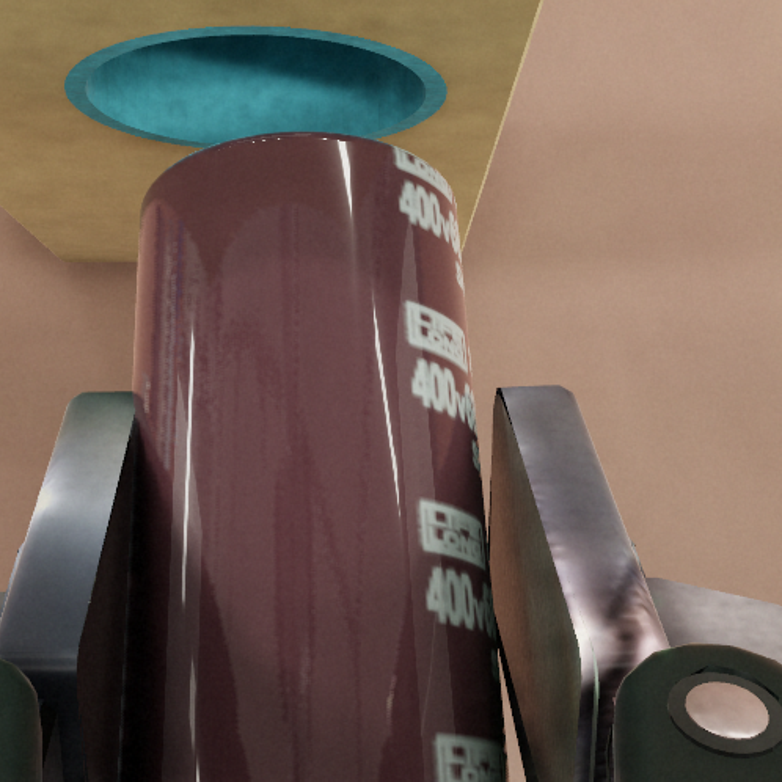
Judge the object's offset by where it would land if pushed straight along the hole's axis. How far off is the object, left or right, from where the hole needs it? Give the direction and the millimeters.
4 mm right
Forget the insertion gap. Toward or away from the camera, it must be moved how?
Toward the camera
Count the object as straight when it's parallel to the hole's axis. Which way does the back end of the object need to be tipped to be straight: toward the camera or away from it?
The back end needs to be tipped away from the camera.
